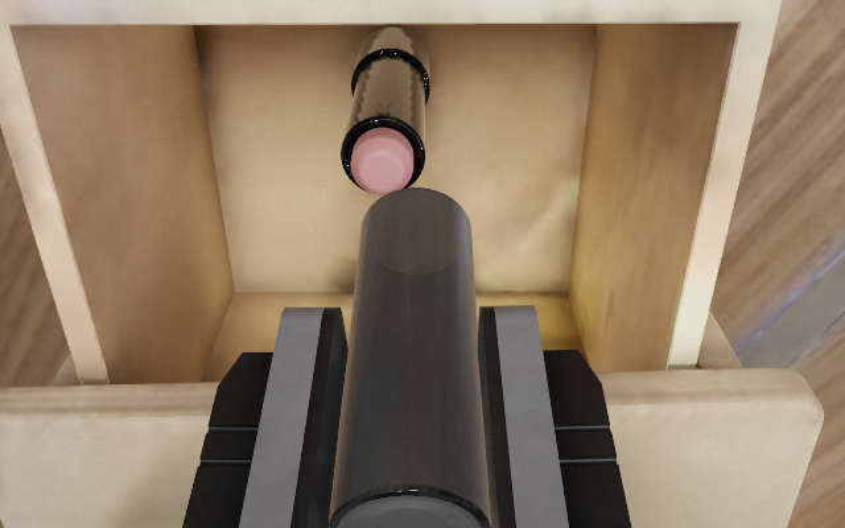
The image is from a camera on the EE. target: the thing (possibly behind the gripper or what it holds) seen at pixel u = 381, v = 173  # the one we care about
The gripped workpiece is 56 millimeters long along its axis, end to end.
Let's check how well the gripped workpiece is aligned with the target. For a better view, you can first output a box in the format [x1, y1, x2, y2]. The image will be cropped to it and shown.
[280, 80, 550, 350]
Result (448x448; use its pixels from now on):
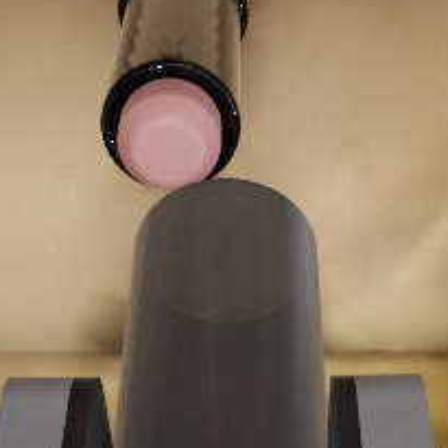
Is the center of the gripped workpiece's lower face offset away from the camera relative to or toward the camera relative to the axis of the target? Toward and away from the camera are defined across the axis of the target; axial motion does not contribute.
Away
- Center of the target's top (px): (168, 154)
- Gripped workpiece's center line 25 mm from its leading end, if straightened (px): (226, 400)
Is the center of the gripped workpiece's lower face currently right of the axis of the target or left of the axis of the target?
Right
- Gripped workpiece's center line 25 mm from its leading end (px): (221, 429)
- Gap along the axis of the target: 14 mm
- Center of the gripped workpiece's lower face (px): (225, 254)
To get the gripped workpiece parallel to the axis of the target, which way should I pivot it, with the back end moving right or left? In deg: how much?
Right, 1 degree
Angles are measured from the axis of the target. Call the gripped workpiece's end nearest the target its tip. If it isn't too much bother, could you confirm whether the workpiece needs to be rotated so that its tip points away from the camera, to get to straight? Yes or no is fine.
Yes
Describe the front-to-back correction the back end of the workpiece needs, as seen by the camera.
Leaning toward the camera
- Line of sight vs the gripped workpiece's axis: 37 degrees
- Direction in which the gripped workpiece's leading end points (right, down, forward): [0.01, -0.63, 0.78]
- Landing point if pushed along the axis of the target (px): (225, 193)
